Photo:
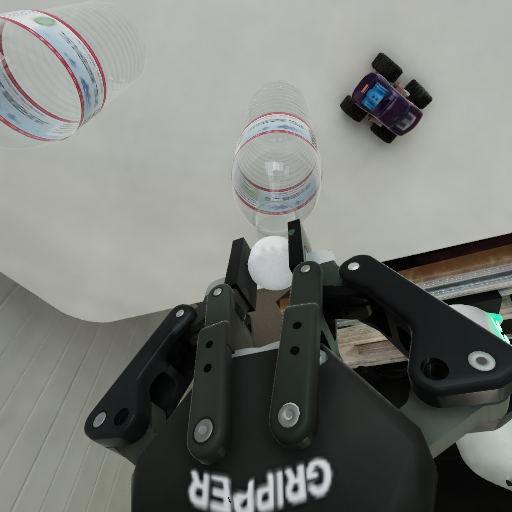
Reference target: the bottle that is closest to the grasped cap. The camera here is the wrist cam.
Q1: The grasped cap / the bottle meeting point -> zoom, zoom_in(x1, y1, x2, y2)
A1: zoom_in(210, 190, 320, 300)
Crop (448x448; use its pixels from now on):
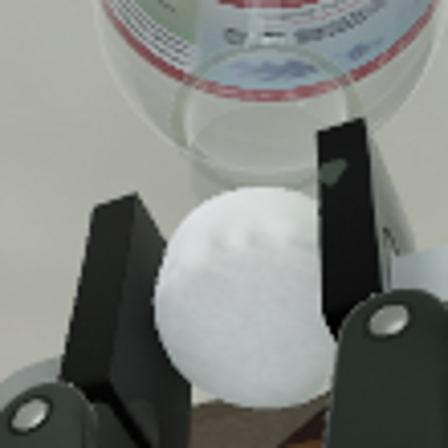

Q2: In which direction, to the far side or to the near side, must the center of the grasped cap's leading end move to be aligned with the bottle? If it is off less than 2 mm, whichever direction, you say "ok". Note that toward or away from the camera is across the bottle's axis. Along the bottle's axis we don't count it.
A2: near side

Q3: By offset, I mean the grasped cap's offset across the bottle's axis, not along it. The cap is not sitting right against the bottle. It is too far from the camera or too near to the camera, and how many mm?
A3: Too far from the camera, by 9 mm.

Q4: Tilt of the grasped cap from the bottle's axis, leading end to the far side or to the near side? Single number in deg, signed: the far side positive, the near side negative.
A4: 18

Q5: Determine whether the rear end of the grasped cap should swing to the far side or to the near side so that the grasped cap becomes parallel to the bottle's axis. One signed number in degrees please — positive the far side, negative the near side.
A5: 18

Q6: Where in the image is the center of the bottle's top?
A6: (266, 169)

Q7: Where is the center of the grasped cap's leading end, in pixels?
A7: (266, 281)

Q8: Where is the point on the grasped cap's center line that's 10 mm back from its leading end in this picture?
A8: (259, 318)

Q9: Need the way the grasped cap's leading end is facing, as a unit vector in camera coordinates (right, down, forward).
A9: [0.14, -0.46, 0.88]

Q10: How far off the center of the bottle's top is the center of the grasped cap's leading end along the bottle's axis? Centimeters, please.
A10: 1.3 cm

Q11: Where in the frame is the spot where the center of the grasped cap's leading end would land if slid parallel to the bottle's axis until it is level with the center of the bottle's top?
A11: (266, 215)

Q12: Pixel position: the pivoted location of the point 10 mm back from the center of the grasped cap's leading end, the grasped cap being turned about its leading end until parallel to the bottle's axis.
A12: (266, 336)

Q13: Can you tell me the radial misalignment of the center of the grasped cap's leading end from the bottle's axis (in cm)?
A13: 0.9 cm
